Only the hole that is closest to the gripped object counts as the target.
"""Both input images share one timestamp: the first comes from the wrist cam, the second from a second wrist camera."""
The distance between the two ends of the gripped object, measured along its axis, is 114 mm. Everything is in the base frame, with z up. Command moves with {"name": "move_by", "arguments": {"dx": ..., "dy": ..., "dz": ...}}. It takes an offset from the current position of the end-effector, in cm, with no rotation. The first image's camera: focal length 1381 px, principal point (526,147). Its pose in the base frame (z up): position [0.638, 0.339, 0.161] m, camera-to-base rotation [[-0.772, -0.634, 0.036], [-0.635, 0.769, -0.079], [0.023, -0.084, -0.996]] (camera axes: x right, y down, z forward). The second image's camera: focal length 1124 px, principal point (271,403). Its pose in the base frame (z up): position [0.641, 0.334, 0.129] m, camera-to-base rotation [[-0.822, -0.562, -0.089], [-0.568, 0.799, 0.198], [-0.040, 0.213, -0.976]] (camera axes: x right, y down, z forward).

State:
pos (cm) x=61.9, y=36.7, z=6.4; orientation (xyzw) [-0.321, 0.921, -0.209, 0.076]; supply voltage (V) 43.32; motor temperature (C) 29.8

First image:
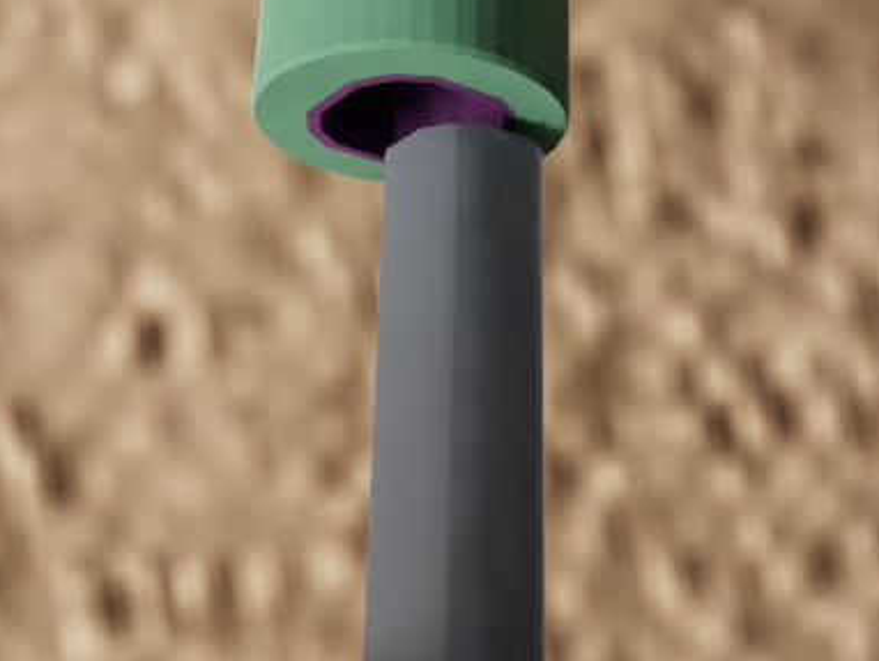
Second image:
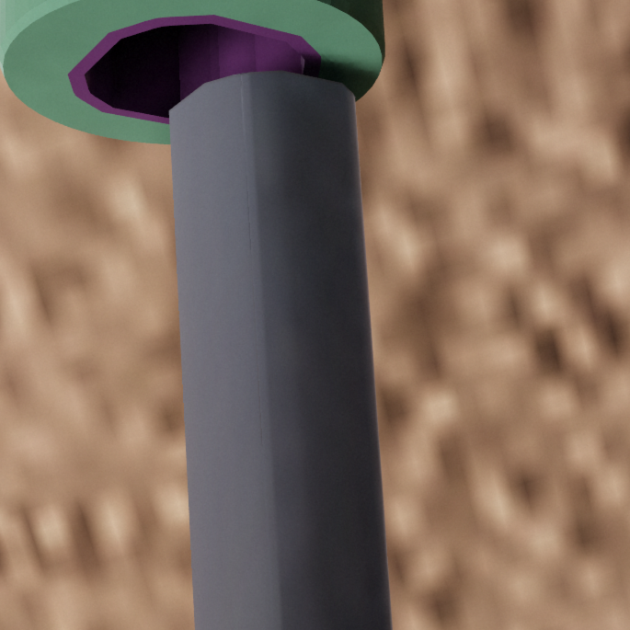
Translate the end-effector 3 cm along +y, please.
{"name": "move_by", "arguments": {"dx": 0.0, "dy": 3.0, "dz": 0.0}}
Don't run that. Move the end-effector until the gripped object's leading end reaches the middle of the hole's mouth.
{"name": "move_by", "arguments": {"dx": 0.5, "dy": 0.1, "dz": 0.2}}
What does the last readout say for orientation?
[-0.321, 0.921, -0.209, 0.076]
